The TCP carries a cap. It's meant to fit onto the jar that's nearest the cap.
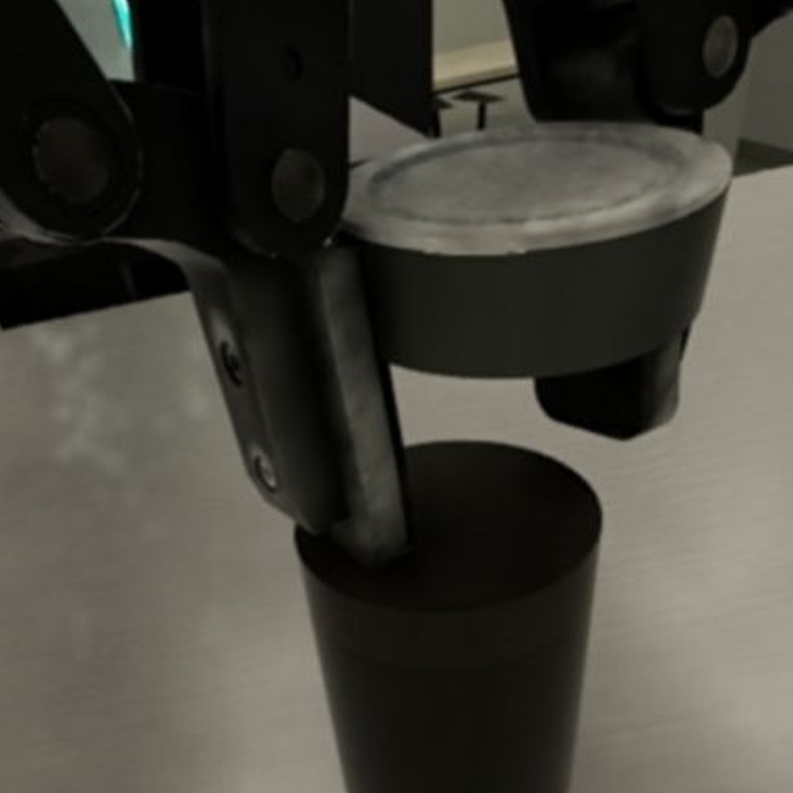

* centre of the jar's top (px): (441, 514)
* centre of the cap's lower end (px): (510, 296)
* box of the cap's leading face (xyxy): [338, 235, 701, 379]
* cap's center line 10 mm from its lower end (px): (515, 202)
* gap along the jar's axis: 25.2 mm
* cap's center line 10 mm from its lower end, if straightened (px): (512, 201)
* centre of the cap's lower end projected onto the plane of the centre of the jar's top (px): (507, 483)
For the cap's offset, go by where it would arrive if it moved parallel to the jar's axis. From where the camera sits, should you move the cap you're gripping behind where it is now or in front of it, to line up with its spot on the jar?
In front
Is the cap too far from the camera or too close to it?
Too far from the camera, by 6.8 mm.
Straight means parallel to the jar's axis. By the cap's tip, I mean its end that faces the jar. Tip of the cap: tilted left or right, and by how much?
Left by 2°
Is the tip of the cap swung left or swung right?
It's swung left.
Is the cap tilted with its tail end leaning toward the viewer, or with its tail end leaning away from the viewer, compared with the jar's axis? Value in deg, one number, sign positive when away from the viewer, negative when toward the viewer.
-3
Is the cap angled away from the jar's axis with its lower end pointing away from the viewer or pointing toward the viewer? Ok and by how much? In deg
away, 3°
